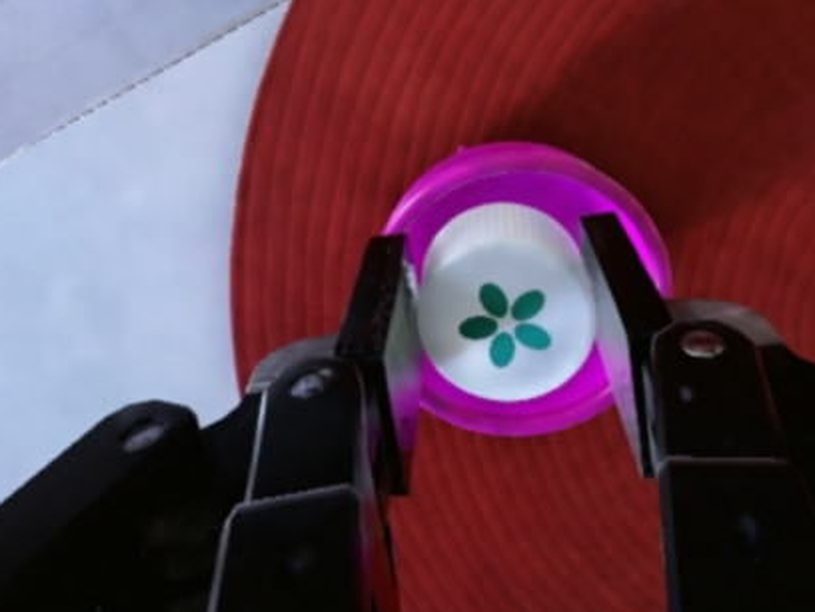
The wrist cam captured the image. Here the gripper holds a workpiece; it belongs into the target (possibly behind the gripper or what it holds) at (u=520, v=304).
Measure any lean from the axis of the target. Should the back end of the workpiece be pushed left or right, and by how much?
Right, 4°
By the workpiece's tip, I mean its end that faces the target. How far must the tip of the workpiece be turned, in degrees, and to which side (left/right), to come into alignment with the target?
4 degrees, left
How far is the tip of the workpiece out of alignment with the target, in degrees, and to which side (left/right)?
4 degrees, right
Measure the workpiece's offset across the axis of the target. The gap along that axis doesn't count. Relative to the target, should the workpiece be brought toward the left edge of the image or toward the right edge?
It should be brought toward the right edge.
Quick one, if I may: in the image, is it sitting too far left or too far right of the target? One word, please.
left
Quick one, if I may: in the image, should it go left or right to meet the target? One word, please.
right
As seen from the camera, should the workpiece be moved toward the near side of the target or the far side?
far
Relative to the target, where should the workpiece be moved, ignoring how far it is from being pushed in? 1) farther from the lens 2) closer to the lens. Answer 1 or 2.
1
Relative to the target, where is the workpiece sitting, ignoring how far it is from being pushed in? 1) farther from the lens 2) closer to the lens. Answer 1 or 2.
2
